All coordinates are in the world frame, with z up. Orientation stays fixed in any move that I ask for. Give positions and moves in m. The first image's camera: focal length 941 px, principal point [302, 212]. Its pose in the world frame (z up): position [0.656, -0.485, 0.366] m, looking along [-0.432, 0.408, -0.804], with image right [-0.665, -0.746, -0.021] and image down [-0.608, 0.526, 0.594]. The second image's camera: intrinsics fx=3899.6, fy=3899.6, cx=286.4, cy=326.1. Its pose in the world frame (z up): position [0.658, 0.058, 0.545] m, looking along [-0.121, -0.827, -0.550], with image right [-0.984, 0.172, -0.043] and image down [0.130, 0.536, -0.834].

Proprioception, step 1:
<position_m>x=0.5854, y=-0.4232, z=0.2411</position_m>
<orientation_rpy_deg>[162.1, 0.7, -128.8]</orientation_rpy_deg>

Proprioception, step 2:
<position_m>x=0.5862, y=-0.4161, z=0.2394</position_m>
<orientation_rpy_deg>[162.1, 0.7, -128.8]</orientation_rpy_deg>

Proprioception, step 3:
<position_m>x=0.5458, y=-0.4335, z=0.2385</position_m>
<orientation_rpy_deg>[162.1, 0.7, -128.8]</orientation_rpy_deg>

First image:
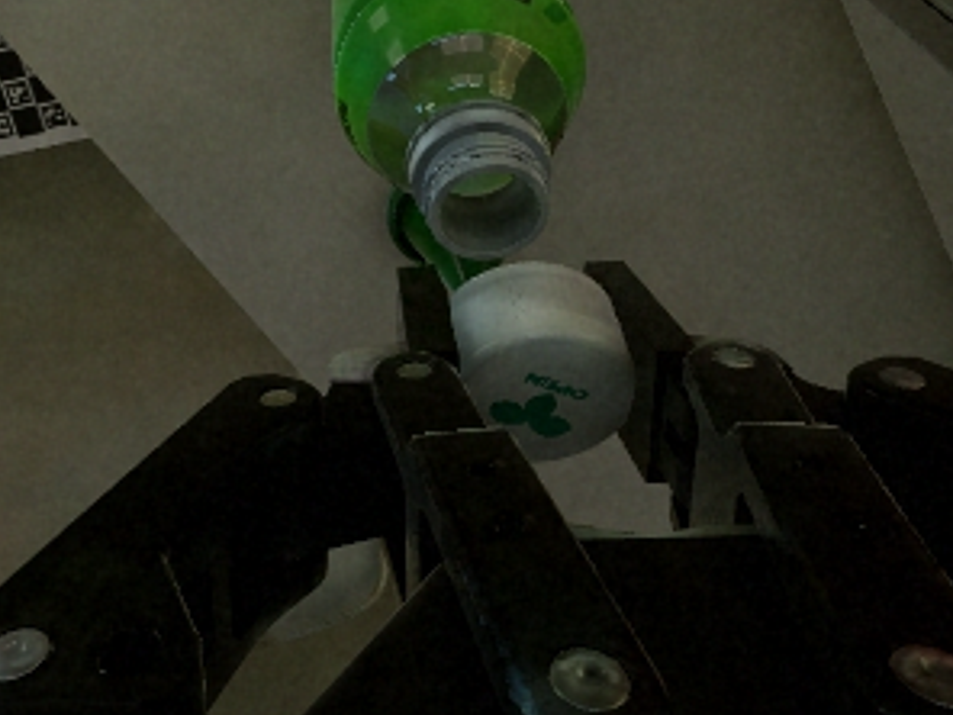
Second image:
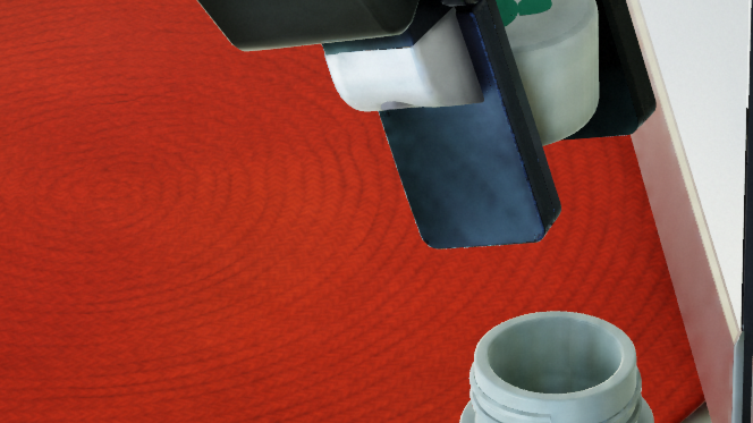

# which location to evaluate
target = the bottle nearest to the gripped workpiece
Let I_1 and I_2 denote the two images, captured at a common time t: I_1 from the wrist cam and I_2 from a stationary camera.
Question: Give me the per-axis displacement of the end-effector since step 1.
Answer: x=-0.0396, y=-0.0103, z=-0.0026
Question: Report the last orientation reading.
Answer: [162.1, 0.7, -128.8]
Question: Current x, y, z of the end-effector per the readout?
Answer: x=0.5458, y=-0.4335, z=0.2385
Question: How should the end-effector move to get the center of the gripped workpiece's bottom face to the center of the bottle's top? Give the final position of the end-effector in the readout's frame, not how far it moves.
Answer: x=0.5385, y=-0.4290, z=0.1953
